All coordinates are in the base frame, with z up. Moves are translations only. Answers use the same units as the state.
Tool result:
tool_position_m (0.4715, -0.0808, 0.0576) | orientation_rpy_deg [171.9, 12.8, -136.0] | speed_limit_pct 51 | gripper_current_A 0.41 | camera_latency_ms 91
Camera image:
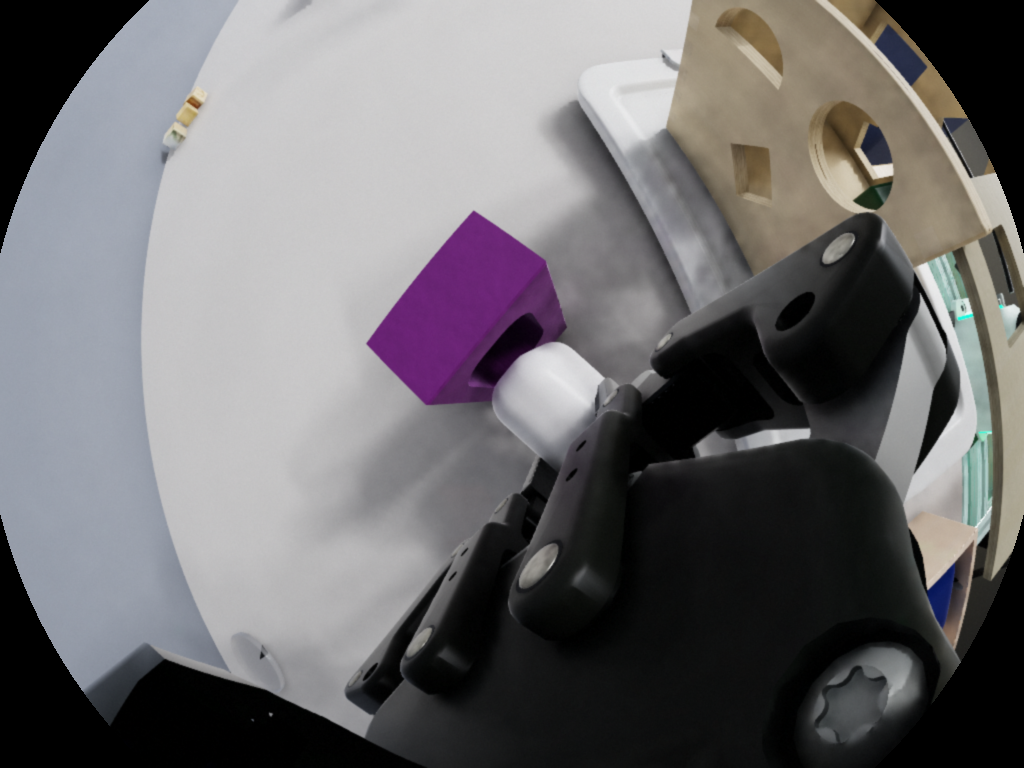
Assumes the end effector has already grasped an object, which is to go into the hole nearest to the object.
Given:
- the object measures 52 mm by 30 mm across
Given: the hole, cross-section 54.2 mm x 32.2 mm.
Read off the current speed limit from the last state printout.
51%
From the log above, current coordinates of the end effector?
(0.4715, -0.0808, 0.0576)
